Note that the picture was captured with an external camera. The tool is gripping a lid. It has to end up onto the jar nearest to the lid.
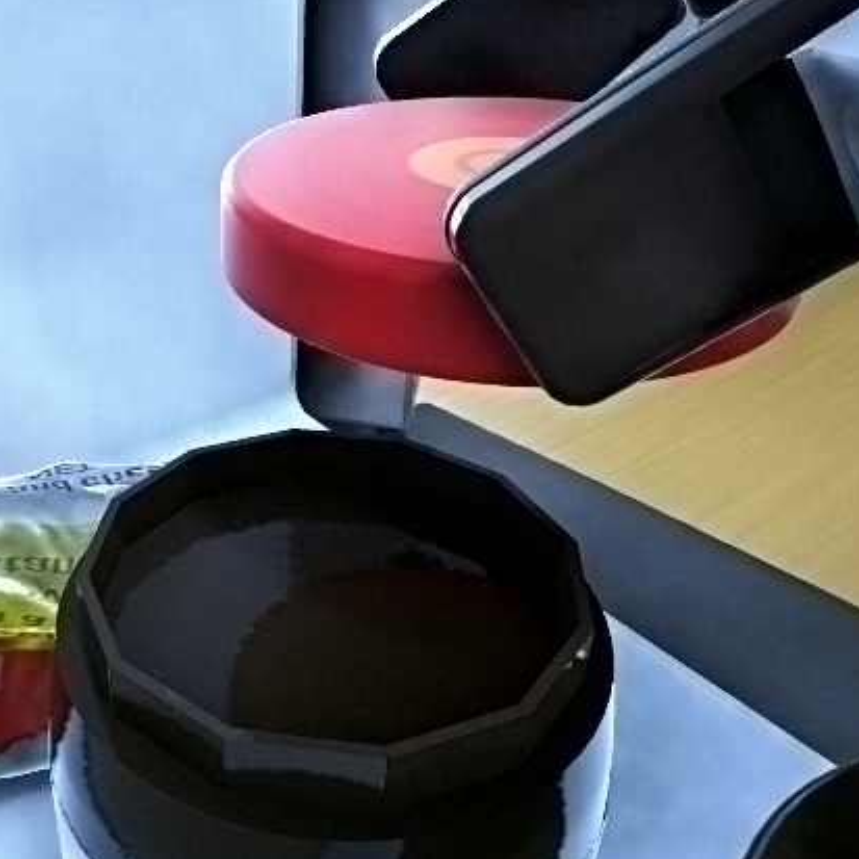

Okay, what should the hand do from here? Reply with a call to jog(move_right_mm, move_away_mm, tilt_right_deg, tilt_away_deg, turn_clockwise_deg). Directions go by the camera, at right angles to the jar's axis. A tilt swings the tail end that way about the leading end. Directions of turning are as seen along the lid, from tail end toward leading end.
jog(-15.4, -24.4, 1, 1, 0)
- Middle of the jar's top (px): (330, 558)
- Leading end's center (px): (493, 256)
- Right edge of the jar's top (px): (595, 588)
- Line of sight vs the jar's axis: 51.8 degrees
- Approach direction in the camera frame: [0.02, 0.86, 0.51]
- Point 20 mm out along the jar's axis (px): (337, 406)
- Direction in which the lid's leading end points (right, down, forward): [0.03, 0.85, 0.52]
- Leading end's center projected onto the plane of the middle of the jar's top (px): (468, 457)
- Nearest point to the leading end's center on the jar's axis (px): (340, 336)
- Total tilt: 1.0 degrees
